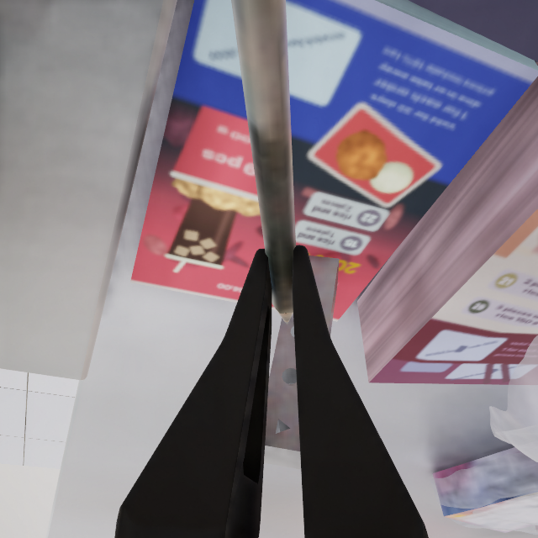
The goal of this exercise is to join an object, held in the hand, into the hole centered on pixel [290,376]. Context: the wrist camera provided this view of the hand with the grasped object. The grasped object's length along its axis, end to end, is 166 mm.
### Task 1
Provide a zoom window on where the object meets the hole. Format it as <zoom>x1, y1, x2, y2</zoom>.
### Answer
<zoom>230, 270, 370, 410</zoom>
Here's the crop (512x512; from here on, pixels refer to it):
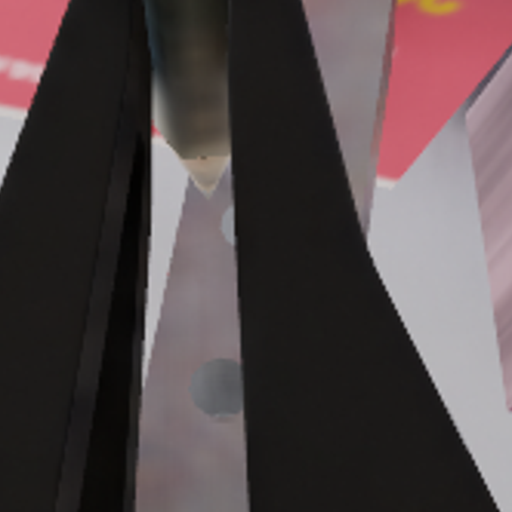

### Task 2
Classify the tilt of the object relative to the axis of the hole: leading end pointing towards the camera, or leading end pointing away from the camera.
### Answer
away

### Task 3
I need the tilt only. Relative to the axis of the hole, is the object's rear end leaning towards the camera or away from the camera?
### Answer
towards

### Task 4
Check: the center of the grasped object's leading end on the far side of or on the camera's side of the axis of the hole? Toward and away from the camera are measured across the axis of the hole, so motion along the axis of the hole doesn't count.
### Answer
far side

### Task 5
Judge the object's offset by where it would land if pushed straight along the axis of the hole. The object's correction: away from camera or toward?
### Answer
Toward the camera.

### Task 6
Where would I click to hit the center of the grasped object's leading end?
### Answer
(208, 201)

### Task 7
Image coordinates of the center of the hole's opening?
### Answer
(221, 387)

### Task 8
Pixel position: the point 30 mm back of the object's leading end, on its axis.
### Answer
(194, 39)

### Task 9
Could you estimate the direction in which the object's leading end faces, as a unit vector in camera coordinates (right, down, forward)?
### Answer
[0.07, 0.54, 0.84]

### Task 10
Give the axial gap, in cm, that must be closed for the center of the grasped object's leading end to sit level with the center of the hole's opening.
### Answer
1.92 cm

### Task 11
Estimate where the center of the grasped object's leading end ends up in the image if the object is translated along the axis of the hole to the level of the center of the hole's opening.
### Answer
(216, 300)
